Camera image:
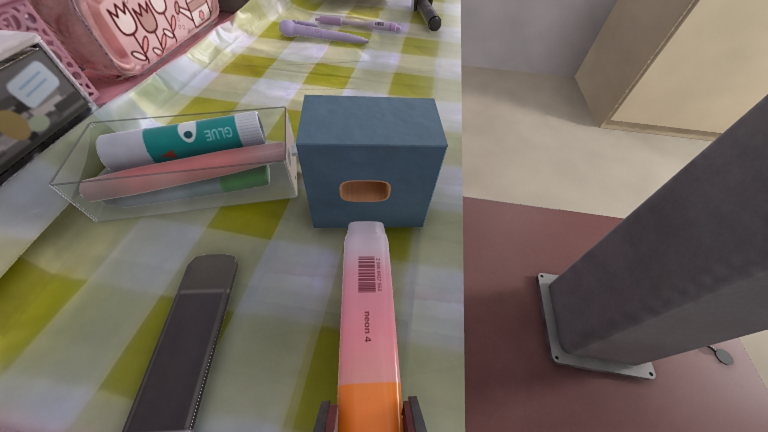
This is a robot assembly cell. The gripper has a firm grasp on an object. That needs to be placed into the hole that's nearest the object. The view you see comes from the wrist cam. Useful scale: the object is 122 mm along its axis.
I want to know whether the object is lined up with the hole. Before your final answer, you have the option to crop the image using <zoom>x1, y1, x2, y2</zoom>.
<zoom>220, 150, 500, 430</zoom>
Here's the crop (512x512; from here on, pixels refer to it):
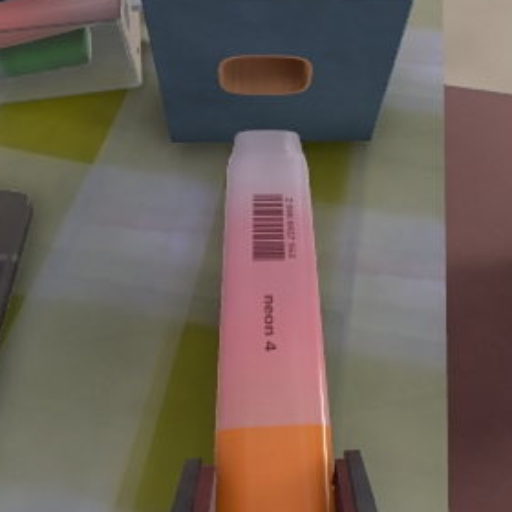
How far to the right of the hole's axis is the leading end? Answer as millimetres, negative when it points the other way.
-0.2
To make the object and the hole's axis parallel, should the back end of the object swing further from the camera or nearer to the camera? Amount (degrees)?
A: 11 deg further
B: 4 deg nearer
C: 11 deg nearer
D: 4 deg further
D
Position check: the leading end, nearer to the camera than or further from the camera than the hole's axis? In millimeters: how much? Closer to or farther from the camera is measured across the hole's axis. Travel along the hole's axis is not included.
Nearer, 0.2 mm
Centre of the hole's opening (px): (265, 75)
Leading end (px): (267, 140)
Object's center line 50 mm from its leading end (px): (269, 283)
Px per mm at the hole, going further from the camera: 1.8
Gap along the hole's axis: 28.7 mm
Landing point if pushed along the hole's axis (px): (265, 75)
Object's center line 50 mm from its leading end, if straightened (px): (271, 288)
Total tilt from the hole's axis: 4 deg
